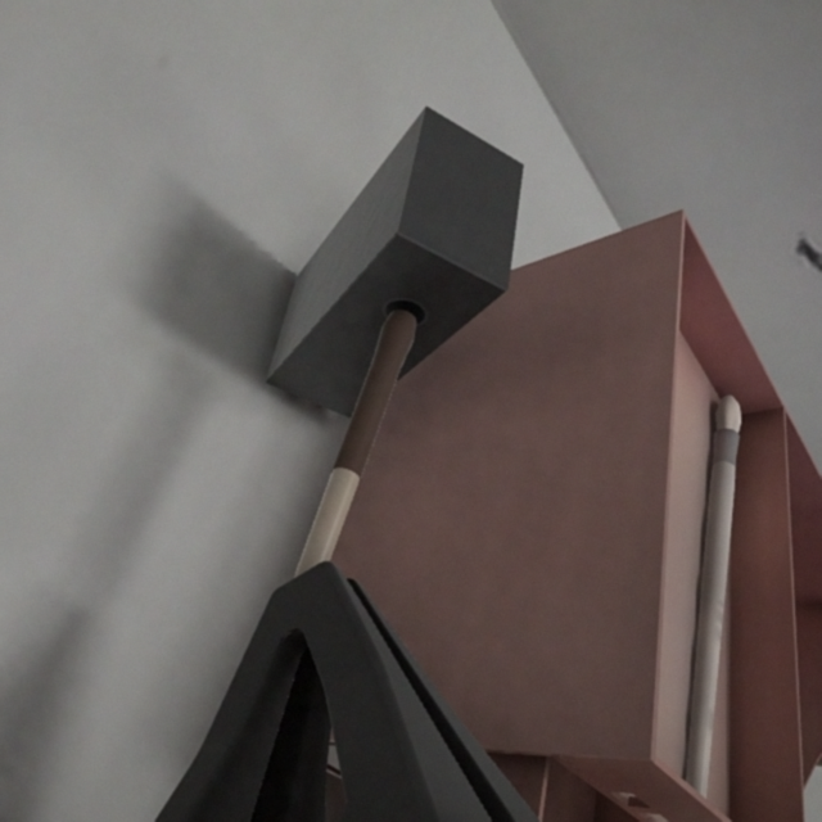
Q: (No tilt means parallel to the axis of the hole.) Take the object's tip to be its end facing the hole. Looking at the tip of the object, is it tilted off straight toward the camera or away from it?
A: Away
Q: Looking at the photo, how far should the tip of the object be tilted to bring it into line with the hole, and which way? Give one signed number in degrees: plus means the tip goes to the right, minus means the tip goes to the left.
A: -7°
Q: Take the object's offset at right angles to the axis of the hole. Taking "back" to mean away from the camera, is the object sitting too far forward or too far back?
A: too far forward
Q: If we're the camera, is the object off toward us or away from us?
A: toward us
